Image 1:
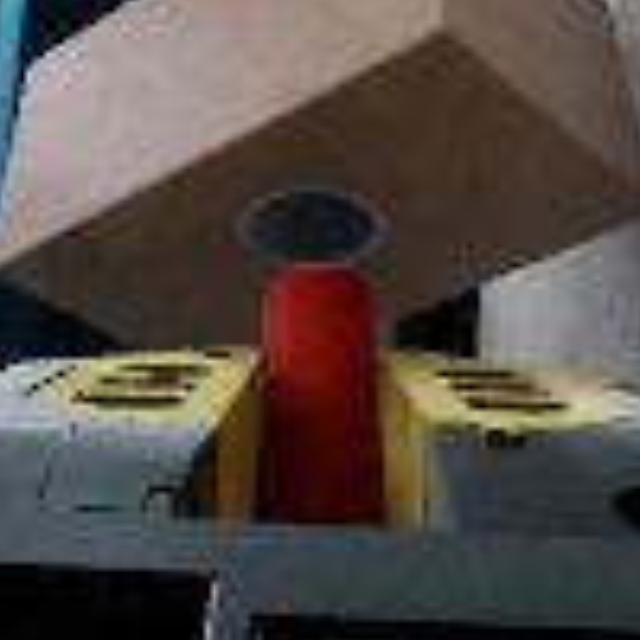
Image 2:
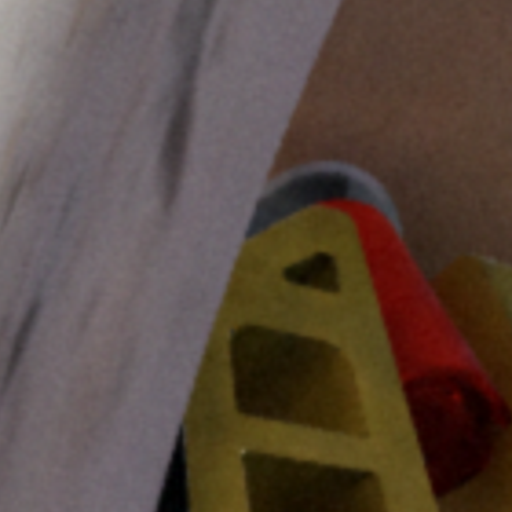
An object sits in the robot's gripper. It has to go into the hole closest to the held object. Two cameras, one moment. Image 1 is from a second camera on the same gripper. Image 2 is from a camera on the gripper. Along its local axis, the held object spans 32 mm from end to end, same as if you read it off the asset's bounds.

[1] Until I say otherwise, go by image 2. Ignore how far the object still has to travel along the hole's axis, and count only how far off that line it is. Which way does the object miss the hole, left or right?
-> left
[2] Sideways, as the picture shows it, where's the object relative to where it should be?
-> Too far left
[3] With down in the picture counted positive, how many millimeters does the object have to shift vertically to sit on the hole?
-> 2 mm
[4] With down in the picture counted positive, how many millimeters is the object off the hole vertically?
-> -2 mm
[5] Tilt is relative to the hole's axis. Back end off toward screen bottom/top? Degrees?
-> Toward screen bottom, 5°
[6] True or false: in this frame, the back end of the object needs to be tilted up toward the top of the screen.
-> True
